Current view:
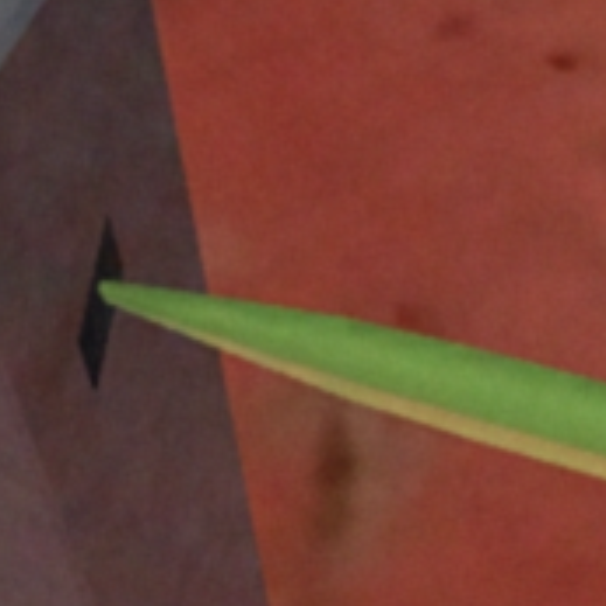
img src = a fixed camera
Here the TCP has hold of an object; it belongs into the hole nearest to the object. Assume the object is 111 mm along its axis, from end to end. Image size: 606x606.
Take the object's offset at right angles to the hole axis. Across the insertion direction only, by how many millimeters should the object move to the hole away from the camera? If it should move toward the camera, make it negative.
+2.3 mm
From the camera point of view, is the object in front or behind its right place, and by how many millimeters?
In front, 2.3 mm
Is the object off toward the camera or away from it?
toward
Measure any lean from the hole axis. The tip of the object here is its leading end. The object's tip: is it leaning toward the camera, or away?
away
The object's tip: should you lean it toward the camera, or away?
toward
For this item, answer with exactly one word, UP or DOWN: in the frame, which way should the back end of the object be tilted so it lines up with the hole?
DOWN
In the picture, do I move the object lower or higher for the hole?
Move it lower in the picture.
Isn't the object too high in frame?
Yes
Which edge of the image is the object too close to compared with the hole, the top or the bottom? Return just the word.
top
